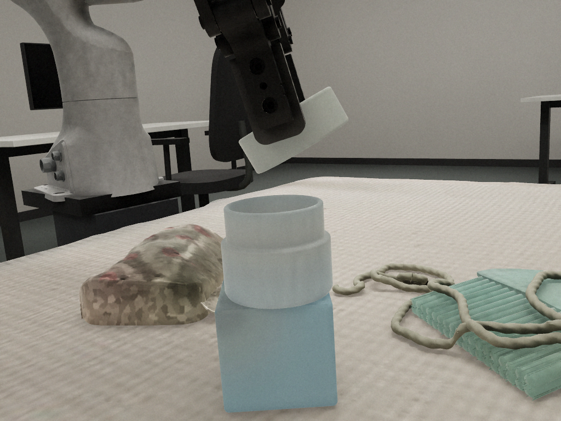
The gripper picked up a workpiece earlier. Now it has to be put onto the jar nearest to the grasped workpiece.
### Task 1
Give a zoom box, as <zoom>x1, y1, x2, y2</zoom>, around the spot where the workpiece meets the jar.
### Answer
<zoom>180, 40, 440, 300</zoom>
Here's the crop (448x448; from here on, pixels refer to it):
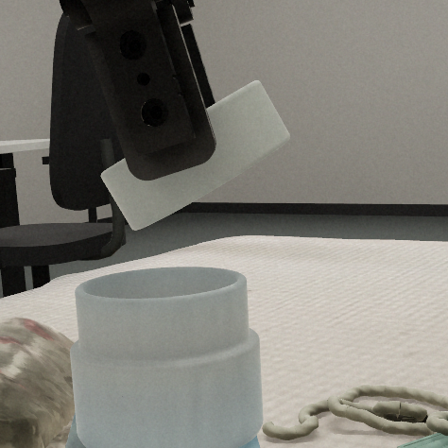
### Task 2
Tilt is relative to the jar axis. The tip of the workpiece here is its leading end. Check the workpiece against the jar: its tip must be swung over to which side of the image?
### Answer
Left
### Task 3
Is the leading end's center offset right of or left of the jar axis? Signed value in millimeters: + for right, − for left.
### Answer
+15.3
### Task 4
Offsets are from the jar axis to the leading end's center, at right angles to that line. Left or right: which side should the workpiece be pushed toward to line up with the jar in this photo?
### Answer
left
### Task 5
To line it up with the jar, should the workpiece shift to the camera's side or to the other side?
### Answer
the camera's side
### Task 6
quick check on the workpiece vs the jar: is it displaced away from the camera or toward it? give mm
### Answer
away from the camera, 17.7 mm
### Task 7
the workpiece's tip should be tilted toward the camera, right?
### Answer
no
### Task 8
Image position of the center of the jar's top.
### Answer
(160, 281)
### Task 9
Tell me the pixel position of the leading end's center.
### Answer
(211, 184)
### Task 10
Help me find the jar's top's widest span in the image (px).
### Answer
171 px
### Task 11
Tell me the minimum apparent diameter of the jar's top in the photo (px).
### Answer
31 px
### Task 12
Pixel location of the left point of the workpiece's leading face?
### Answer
(133, 231)
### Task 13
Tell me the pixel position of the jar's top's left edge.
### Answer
(73, 287)
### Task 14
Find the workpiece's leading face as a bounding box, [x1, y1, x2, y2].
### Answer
[133, 137, 291, 231]
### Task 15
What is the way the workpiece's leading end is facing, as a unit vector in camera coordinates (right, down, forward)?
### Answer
[0.51, 0.85, 0.14]
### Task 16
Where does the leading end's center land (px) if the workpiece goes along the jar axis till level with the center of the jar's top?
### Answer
(216, 266)
